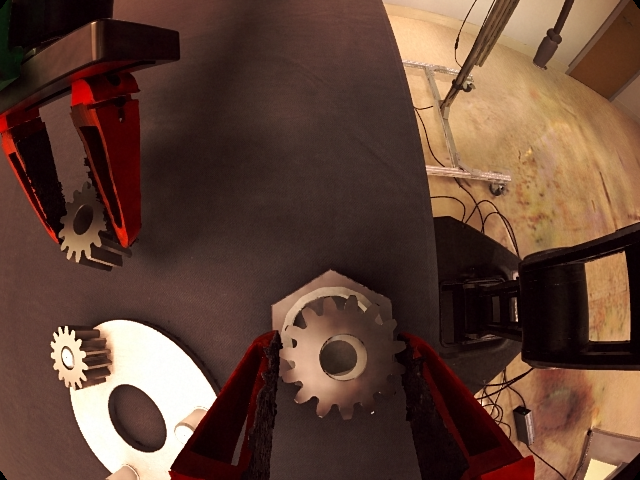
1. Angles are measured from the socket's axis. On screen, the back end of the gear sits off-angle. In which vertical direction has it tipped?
Up
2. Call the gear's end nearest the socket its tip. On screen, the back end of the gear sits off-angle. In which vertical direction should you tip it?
Down
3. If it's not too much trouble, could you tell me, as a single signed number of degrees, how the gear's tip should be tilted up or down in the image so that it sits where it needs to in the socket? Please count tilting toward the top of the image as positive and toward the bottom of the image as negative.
+11°
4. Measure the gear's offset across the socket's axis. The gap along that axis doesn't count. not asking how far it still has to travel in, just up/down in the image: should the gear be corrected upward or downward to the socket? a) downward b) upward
b
